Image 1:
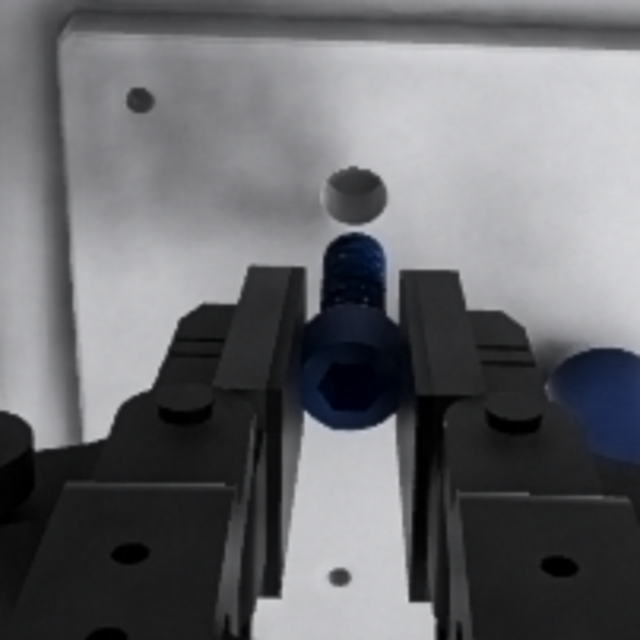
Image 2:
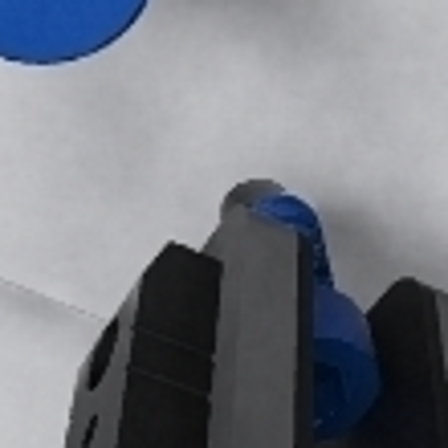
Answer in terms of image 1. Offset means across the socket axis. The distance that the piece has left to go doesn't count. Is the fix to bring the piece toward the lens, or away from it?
Toward the lens, 4.4 mm.
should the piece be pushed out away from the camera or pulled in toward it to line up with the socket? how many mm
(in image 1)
pulled in toward the camera, 4.4 mm
